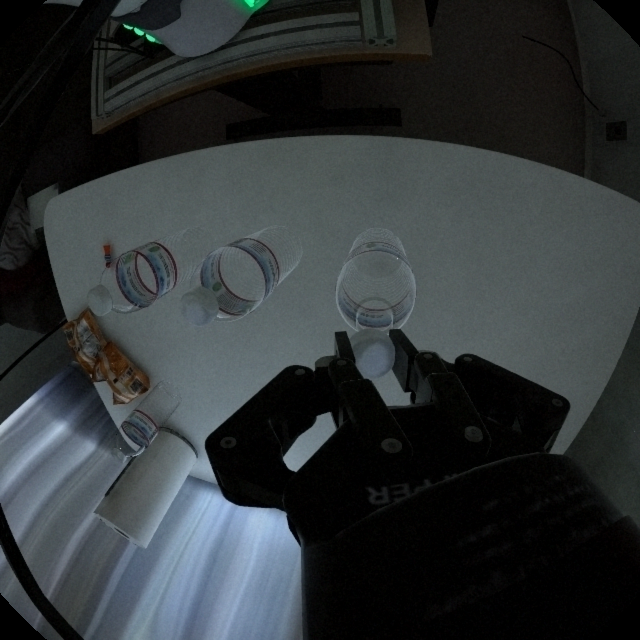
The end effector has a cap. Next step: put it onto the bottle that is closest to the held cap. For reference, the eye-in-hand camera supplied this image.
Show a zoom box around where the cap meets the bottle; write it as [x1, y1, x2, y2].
[320, 290, 430, 400]
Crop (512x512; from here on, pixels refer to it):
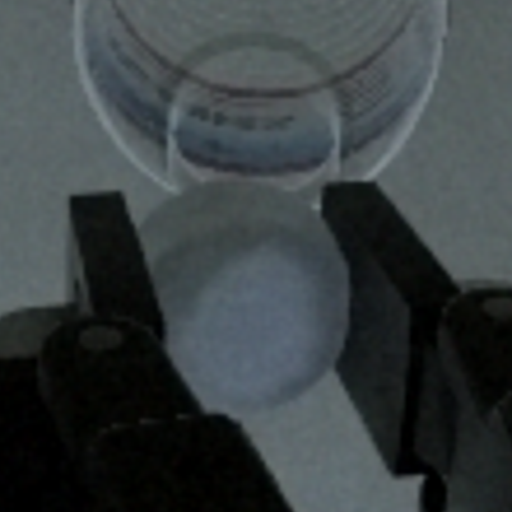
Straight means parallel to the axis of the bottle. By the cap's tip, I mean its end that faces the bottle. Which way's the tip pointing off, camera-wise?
Away from the camera.
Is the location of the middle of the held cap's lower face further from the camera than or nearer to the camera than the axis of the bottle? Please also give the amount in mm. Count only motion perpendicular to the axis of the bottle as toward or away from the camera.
further, 10.8 mm
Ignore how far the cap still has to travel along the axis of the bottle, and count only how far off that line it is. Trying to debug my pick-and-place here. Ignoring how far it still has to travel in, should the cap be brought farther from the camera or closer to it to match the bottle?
Closer
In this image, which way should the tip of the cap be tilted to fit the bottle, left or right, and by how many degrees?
Right, 12.6 degrees
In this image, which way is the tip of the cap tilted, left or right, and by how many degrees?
Left, 12.6 degrees
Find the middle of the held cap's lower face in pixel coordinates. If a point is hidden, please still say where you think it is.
(227, 280)
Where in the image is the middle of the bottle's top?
(252, 162)
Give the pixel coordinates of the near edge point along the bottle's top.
(257, 83)
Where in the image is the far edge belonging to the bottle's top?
(248, 238)
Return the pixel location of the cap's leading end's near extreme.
(230, 176)
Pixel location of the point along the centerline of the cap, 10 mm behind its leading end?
(242, 318)
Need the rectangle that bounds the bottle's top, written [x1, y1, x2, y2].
[167, 84, 340, 238]
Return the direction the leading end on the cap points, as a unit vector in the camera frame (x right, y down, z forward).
[-0.03, -0.35, 0.94]
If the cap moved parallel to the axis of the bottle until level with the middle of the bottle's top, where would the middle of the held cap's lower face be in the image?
(231, 233)
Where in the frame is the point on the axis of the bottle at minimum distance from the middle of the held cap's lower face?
(251, 207)
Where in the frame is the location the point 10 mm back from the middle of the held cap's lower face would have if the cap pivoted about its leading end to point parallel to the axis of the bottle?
(224, 325)
